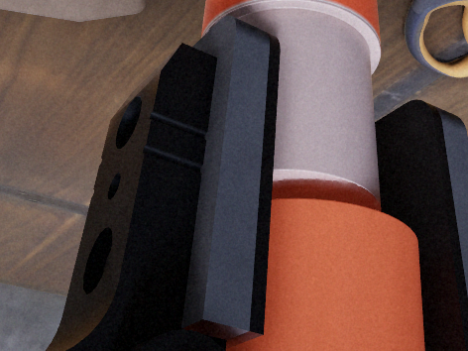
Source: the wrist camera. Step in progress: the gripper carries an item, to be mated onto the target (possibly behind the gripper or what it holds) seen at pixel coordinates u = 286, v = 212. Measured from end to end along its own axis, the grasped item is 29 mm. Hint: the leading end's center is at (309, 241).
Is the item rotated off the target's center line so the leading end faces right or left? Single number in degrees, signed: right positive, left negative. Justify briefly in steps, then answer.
Leading end at (309, 241)
10 mm back along its center line: (307, 327)
If it were straight, that would be at (309, 327)
The difference has a component of 2.9 px left
At about 8.55 px/mm, that's 2.9 / 8.55 = 0.3 mm
Its tail end leans asin(0.3 / 10) = 2° that way, so its leading end points right
Answer: 2
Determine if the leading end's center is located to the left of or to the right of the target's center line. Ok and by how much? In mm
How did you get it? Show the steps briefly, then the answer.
Leading end at (309, 241), target at (286, 212)
Gap along the axis ≈ 2.8 mm
Pushed straight on, it lands at (309, 219)
Its miss has a component of 23.2 px right
Scale that way ≈ 7.8 px/mm
Offset = 23.2 / 7.8 = 3.0 mm
Answer: 3.0 mm right
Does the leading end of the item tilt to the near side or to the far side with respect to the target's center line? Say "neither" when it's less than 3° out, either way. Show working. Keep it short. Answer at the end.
If it were straight, the item would be seen about 70° from end-on
It's seen about 70° from end-on
Its tail end leans 70 - 70 = 0°
Answer: neither
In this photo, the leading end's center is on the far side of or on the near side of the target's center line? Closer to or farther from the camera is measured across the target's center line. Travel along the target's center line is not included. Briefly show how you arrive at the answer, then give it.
Leading end at (309, 241), target at (286, 212)
Gap along the axis ≈ 2.8 mm
Pushed straight on, it lands at (309, 219)
Its miss has a component of 7.0 px to the far side
Scale that way ≈ 3.12 px/mm
Offset = 7.0 / 3.12 = 2.2 mm
Answer: far side
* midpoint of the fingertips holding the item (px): (312, 135)
